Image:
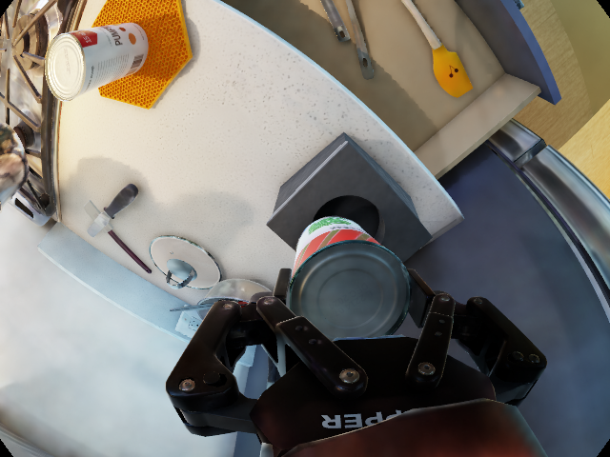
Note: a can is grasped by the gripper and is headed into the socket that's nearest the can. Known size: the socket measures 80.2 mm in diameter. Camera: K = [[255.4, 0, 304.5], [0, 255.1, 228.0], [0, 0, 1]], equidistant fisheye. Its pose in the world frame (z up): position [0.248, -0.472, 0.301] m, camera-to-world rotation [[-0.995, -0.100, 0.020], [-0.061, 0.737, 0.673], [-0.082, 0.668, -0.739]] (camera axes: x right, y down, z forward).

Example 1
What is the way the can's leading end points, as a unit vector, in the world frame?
[0.02, 0.54, -0.84]
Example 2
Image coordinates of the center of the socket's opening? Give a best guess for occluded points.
(348, 231)
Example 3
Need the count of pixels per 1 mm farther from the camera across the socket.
0.9
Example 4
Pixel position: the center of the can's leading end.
(333, 253)
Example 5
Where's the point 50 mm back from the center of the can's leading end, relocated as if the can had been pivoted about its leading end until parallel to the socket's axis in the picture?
(335, 280)
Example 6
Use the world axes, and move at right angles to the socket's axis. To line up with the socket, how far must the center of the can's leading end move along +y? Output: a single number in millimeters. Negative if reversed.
-14
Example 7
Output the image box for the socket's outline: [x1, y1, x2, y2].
[311, 195, 384, 264]
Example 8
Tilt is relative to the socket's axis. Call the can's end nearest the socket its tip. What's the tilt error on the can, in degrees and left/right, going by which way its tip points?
5° left
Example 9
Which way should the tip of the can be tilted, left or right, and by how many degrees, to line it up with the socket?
Right, 5 degrees
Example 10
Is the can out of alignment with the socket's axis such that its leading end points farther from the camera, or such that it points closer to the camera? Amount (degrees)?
farther, 10°
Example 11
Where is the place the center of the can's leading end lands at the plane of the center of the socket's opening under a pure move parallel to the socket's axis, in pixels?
(332, 242)
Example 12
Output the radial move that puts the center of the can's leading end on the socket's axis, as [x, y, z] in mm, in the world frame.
[-14.9, -13.7, -5.0]
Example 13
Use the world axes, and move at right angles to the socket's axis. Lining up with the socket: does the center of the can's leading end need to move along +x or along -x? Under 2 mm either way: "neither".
-x
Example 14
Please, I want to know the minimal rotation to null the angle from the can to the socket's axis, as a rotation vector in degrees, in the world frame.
[-12, 2, 1]
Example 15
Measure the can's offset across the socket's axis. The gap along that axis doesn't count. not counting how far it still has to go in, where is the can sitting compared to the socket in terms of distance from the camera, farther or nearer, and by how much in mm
farther, 10 mm
